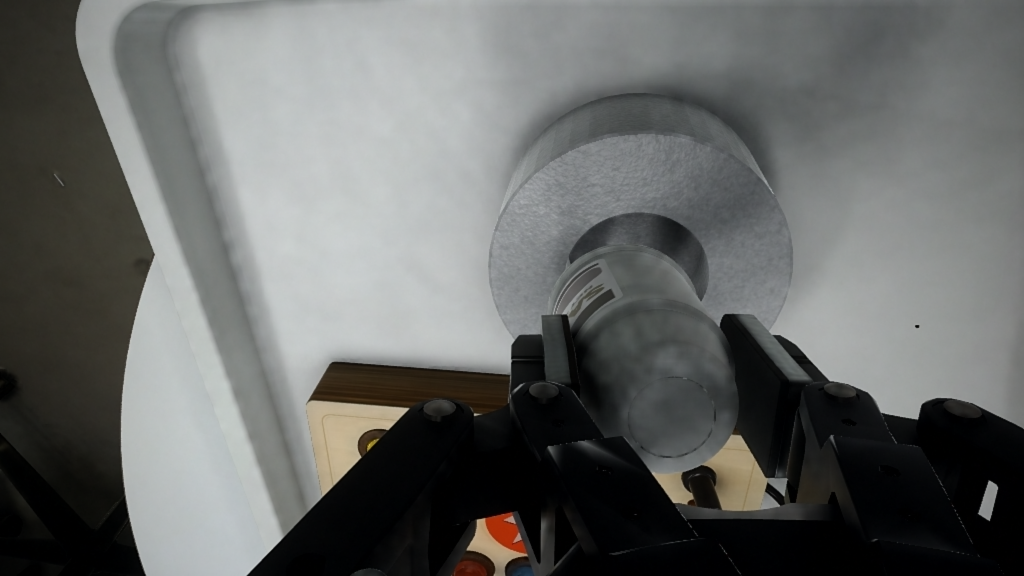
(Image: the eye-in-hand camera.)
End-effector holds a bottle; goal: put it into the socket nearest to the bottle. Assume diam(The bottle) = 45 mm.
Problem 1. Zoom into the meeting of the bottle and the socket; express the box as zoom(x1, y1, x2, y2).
zoom(400, 106, 870, 576)
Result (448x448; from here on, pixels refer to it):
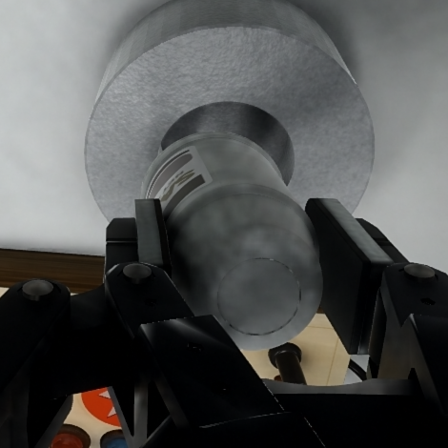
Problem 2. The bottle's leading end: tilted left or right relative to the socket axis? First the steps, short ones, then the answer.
Leading end at (211, 202)
50 mm back along its center line: (243, 262)
If it were straight, that would be at (215, 311)
The difference has a component of 30.1 px right
At about 4.23 px/mm, that's 30.1 / 4.23 = 7.1 mm
Its tail end leans asin(7.1 / 50) = 8° that way, so its leading end points left
Answer: Left
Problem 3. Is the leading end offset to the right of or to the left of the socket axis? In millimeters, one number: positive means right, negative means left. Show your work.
Leading end at (211, 202), socket at (224, 163)
Gap along the axis ≈ 26.9 mm
Pushed straight in, it lands at (210, 160)
Its miss has a component of 14.7 px left
Scale that way ≈ 2.93 px/mm
Offset = 14.7 / 2.93 = 5.0 mm
Answer: -5.0
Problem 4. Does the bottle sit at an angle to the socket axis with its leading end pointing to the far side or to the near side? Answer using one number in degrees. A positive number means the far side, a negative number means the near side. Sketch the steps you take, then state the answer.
Leading end at (211, 202)
50 mm back along its center line: (243, 262)
If it were straight, that would be at (215, 311)
The difference has a component of 42.4 px to the near side
At about 3.27 px/mm, that's 42.4 / 3.27 = 13.0 mm
Its tail end leans asin(13.0 / 50) = 15° that way, so its leading end points to the far side
Answer: 15
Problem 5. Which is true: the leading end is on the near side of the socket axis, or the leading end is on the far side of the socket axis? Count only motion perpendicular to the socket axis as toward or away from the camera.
Near side
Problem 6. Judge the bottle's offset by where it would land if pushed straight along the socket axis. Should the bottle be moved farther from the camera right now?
Yes
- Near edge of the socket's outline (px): (221, 101)
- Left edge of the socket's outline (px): (157, 167)
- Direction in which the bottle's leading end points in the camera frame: [0.01, -0.24, 0.97]
